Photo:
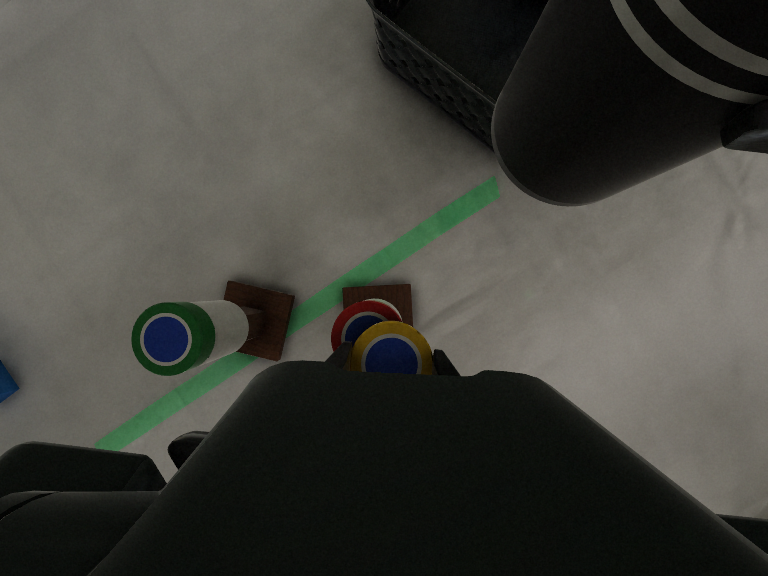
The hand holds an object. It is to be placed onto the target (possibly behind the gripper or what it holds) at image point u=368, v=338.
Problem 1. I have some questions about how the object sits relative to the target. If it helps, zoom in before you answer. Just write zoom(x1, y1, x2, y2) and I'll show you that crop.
zoom(290, 270, 500, 480)
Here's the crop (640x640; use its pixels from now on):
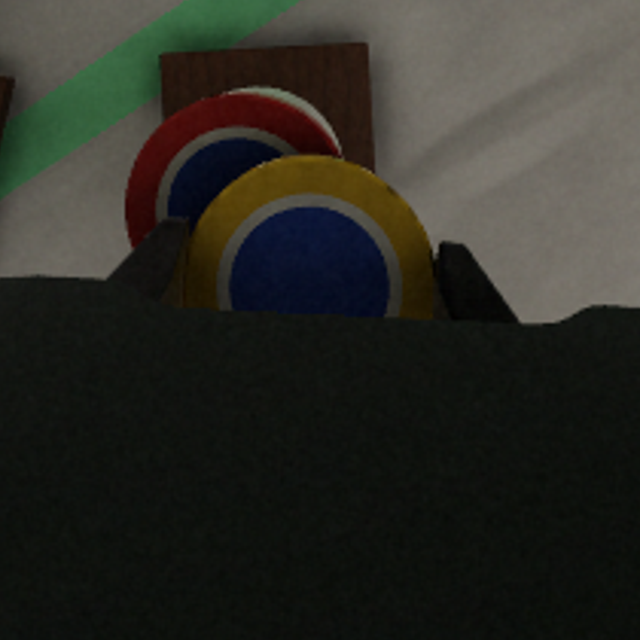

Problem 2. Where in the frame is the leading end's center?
[309, 273]

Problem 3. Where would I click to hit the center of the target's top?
[238, 209]

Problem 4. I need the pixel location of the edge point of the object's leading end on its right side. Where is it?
[427, 274]

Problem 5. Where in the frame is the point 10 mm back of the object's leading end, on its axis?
[309, 283]

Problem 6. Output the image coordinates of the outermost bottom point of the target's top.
[238, 326]

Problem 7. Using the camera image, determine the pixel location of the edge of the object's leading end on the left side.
[190, 272]

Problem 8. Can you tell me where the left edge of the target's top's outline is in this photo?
[123, 209]

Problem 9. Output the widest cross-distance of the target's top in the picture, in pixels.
233 px

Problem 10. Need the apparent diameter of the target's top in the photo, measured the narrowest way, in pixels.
227 px

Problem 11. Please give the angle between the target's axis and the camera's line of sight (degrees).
11°

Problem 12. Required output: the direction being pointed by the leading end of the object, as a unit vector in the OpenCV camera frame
[0.02, 0.07, 1.00]

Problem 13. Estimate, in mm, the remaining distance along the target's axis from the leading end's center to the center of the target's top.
Unclear when looking along the axis: roughly 0 to 16 mm. A look from the side would settle it.

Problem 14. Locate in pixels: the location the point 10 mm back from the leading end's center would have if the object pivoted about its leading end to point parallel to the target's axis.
[308, 288]

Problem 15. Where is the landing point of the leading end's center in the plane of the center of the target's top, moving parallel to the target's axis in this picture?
[309, 268]

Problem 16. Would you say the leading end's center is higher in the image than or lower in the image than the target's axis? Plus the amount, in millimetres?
lower, 10.2 mm

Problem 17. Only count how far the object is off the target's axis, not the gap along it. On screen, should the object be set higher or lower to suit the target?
higher

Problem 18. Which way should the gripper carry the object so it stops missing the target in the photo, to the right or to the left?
It should carry it to the left.

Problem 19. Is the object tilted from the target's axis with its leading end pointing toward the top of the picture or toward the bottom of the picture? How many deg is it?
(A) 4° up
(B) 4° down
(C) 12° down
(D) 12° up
B

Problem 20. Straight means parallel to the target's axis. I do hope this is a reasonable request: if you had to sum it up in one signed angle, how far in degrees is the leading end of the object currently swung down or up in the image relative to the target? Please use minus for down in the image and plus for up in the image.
-4°

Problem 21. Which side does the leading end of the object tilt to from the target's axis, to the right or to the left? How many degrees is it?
left, 1°

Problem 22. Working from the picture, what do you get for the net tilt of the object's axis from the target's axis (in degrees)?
4°
